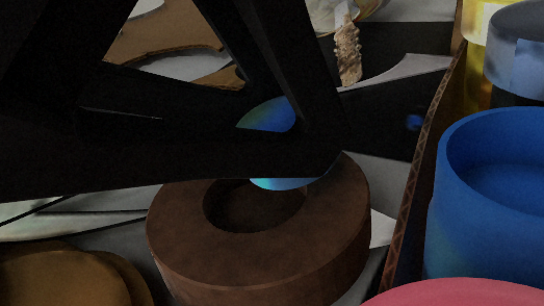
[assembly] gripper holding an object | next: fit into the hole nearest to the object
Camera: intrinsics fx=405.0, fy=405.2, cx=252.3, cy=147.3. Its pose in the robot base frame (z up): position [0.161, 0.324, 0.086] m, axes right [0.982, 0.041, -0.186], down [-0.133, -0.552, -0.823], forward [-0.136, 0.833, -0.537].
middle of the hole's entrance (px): [253, 194]
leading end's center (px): [292, 154]
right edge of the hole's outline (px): [306, 184]
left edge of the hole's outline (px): [202, 204]
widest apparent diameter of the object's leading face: 101 px
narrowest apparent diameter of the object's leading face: 61 px
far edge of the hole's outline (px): [250, 164]
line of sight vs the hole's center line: 51 degrees
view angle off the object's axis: 53 degrees
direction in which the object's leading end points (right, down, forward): [0.34, 0.76, 0.56]
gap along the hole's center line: 5 mm
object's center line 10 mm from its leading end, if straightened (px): [287, 125]
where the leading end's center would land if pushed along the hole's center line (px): [294, 167]
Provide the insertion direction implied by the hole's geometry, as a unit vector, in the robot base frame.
[0.00, 0.00, -1.00]
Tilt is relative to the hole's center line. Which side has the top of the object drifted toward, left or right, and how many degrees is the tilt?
Left, 9°
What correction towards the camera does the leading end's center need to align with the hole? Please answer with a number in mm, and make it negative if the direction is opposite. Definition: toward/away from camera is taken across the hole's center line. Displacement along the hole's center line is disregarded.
+8
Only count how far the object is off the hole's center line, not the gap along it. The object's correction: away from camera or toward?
Toward the camera.
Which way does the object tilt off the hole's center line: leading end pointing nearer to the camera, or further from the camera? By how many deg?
further, 3 degrees
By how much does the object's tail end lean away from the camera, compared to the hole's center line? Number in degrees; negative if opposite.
-3
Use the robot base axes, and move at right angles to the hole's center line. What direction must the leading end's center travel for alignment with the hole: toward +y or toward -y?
-y
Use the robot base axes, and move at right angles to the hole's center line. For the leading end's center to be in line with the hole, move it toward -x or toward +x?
-x
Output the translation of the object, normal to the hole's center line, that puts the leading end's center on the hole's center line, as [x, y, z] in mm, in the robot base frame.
[-11.8, -9.8, 0.0]
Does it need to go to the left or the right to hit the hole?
left
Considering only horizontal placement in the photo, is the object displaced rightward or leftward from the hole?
It's displaced rightward.
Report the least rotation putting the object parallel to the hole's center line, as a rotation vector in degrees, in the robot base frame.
[-4, 9, 0]
